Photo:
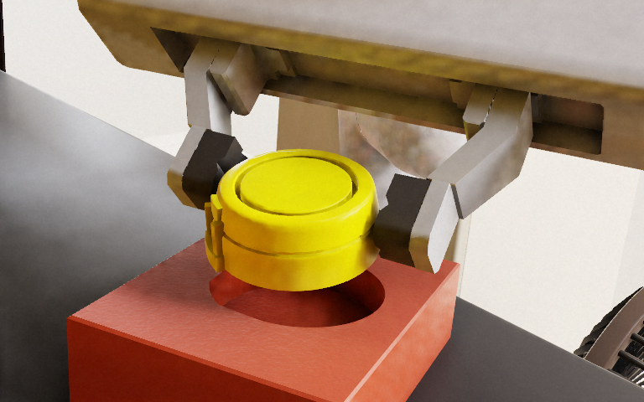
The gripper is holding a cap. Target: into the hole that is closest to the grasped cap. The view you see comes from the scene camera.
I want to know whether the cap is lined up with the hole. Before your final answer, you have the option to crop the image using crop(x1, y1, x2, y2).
crop(70, 12, 460, 402)
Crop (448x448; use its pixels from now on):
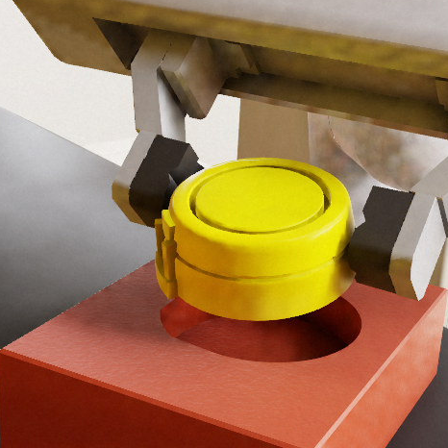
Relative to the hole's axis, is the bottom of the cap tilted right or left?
Right
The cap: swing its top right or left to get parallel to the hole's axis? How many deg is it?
Right, 5 degrees
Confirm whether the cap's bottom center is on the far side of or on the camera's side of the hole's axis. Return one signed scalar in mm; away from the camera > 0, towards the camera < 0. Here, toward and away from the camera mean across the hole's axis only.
1.1
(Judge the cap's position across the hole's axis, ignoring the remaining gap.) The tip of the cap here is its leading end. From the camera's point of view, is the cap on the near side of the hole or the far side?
The far side.
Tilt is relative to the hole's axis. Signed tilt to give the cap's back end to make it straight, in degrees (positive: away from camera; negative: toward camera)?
+10°
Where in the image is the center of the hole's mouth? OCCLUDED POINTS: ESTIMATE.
[261, 315]
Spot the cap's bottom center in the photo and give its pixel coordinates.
[257, 266]
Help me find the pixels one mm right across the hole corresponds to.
4.3
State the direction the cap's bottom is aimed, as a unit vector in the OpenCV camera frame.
[0.01, 0.86, 0.51]
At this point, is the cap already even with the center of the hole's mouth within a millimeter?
No
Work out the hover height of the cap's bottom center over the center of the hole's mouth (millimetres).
12.0 mm
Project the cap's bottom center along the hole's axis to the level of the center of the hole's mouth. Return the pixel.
[253, 313]
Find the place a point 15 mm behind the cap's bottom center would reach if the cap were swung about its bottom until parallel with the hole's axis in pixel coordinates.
[261, 205]
